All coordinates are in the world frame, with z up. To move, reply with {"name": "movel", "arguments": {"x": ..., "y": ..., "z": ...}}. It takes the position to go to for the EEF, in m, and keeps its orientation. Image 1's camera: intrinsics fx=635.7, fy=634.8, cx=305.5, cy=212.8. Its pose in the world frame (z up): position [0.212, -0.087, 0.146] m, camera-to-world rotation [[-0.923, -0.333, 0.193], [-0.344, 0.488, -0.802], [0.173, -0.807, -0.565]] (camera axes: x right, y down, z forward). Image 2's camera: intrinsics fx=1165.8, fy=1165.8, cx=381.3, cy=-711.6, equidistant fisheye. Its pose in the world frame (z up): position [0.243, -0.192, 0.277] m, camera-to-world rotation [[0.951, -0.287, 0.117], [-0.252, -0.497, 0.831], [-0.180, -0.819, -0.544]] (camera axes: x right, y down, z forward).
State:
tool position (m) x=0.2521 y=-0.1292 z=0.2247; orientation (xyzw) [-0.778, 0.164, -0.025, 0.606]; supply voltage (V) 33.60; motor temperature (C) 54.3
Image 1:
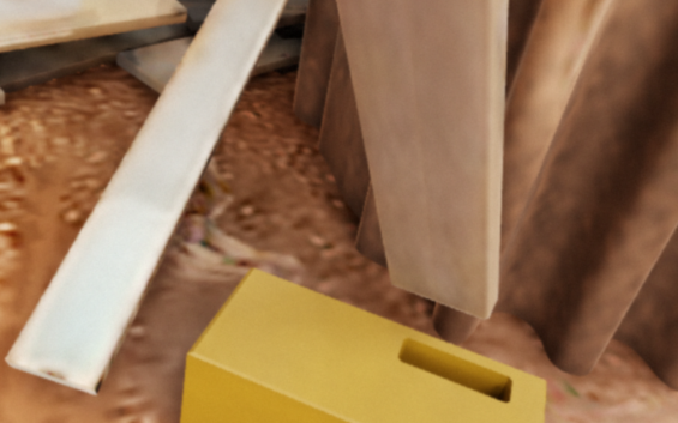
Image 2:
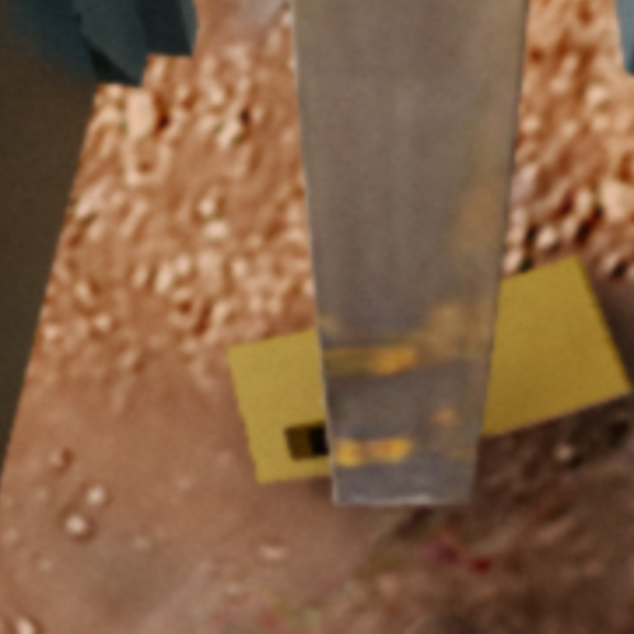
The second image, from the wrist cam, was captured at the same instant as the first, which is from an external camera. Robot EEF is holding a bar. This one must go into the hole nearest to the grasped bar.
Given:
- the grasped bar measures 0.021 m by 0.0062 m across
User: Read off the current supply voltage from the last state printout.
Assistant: 33.60 V
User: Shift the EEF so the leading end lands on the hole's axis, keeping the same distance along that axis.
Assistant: {"name": "movel", "arguments": {"x": 0.2452, "y": -0.1166, "z": 0.2247}}
